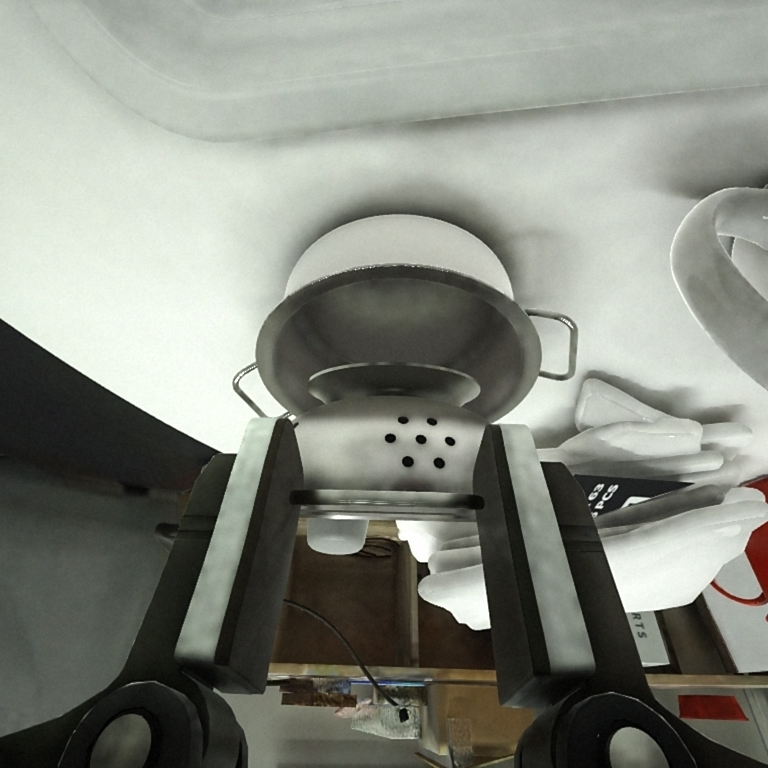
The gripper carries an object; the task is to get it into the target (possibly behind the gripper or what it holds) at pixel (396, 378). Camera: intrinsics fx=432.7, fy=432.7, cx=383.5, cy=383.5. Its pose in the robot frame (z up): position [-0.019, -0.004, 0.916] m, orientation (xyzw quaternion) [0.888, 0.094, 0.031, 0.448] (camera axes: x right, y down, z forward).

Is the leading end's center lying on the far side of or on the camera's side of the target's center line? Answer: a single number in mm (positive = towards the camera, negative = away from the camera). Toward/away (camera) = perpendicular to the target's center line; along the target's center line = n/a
8.2

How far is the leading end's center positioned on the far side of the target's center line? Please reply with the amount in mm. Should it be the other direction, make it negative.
-8.2

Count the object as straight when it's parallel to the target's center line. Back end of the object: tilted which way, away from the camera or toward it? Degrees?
Away from the camera, 20°

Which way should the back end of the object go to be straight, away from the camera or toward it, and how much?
Toward the camera, 20 degrees.

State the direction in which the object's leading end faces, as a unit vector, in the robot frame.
[-0.07, 0.34, -0.94]

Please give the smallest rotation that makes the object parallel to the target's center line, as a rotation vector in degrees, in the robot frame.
[-20, -4, 0]

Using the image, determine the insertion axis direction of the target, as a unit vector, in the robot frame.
[0.00, 0.00, -1.00]

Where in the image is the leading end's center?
(393, 390)

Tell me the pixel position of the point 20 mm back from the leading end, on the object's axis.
(392, 450)

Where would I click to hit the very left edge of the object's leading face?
(308, 388)

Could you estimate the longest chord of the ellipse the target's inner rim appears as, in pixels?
254

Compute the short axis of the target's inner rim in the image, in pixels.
160

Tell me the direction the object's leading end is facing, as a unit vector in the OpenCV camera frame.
[0.02, -0.96, 0.28]

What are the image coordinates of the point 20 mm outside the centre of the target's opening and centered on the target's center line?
(396, 425)

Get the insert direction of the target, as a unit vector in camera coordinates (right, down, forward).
[0.03, -0.80, 0.60]

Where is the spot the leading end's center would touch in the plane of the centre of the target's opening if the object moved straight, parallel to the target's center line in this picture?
(393, 363)

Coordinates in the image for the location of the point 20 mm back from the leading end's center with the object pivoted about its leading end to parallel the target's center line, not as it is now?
(392, 443)
